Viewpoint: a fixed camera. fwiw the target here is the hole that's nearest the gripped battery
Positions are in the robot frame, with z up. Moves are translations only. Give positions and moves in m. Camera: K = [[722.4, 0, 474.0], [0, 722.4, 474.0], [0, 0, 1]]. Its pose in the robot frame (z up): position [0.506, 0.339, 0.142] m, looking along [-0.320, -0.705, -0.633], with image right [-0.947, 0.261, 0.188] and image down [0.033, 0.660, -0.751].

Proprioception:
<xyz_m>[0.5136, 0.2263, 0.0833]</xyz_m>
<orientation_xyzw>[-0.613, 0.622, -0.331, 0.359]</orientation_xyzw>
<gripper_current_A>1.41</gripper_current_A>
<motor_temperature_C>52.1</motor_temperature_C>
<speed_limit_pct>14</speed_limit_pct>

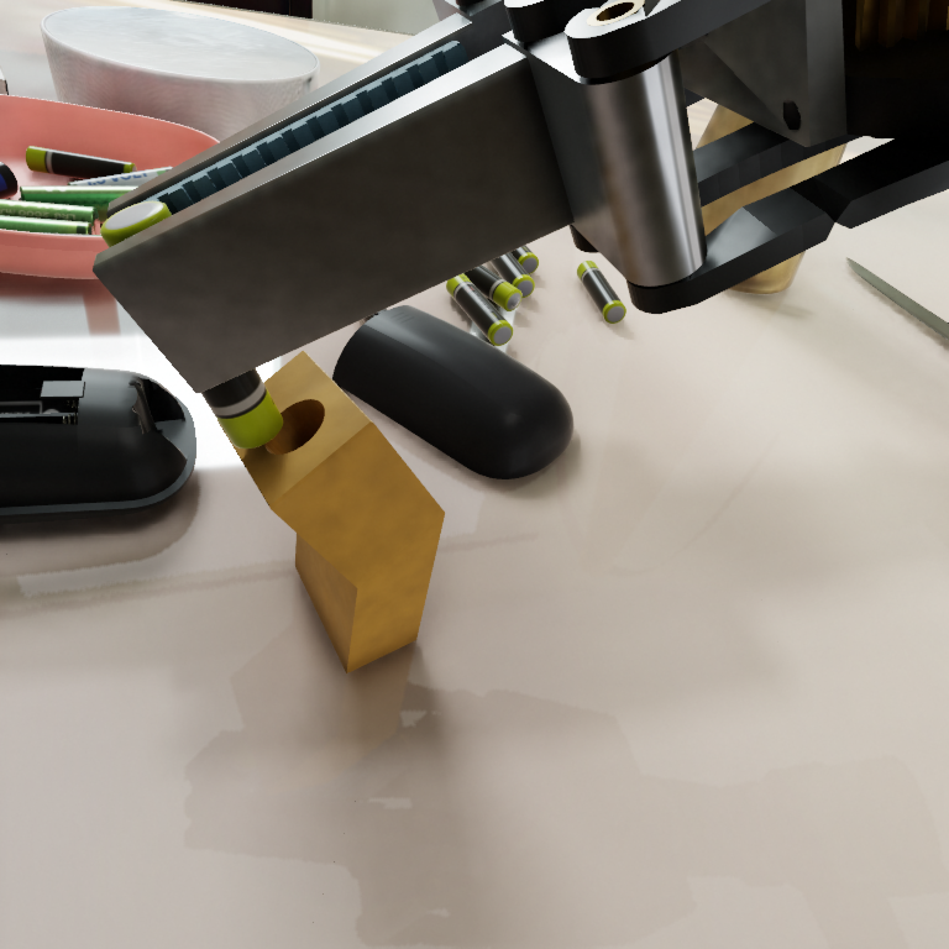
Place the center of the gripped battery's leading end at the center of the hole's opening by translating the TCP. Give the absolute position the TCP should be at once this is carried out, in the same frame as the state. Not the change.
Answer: [0.5076, 0.2275, 0.0864]
